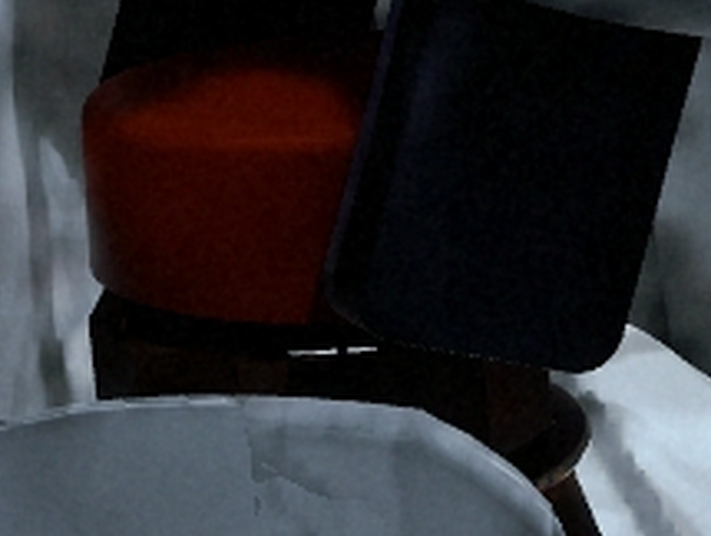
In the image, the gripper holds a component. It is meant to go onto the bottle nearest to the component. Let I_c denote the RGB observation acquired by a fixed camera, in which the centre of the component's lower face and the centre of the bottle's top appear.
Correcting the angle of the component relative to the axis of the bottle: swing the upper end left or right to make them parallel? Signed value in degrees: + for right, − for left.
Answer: -2

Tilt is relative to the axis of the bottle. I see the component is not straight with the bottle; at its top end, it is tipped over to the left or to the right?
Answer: It is tipped to the right.

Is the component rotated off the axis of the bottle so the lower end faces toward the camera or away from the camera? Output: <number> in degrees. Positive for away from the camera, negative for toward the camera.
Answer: -1

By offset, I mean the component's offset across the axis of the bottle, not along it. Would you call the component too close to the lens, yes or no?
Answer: No

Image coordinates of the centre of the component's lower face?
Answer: x=353, y=247

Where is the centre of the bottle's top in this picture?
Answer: x=314, y=288

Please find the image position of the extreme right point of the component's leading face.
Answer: x=623, y=234

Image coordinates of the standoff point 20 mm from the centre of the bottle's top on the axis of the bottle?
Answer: x=292, y=53

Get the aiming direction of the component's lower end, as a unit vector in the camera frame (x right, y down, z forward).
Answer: [0.08, 0.98, 0.18]

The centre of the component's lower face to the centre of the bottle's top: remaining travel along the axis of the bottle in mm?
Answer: 2.8 mm

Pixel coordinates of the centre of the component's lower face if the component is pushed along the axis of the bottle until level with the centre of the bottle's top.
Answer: x=356, y=280

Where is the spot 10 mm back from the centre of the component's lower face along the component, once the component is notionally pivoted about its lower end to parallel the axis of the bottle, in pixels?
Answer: x=342, y=130
